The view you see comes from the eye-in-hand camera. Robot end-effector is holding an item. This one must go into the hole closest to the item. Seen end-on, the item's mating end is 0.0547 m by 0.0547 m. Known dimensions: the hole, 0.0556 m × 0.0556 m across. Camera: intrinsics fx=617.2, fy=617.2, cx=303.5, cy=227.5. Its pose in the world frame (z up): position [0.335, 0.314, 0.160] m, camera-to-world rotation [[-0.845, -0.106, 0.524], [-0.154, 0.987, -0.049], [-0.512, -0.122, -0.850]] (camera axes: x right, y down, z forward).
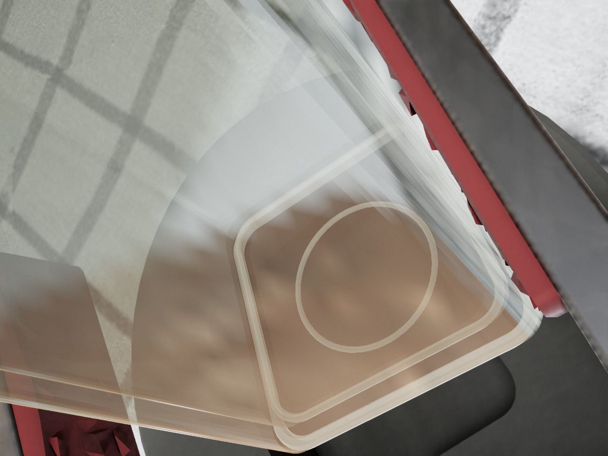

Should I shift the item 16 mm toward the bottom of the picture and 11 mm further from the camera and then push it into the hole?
No. Tilt the item's tail end 17 deg toward the bottom of the picture and 4 deg nearer to the camera, pivoting on its leading end. Turn it 6 deg anticlockwise, as seen from its tail end. Then make that move, and slide it straight in.
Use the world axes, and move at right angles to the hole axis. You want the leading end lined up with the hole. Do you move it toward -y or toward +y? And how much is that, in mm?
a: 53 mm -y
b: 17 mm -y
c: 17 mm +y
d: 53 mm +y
c
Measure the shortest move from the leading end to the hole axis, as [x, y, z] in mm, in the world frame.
[7.8, 17.2, 0.0]
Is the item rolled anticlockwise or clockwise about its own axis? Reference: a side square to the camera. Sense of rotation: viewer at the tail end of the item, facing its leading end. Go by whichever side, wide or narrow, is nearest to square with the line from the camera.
clockwise
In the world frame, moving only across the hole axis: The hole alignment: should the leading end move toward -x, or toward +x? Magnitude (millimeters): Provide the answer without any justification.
8 mm +x
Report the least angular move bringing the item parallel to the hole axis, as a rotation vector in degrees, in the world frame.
[-16, -7, 0]
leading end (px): (363, 274)
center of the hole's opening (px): (340, 351)
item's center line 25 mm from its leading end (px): (291, 222)
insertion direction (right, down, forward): [0.51, 0.12, 0.85]
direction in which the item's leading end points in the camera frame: [0.55, 0.40, 0.73]
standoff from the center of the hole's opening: 11 mm
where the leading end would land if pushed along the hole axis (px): (385, 277)
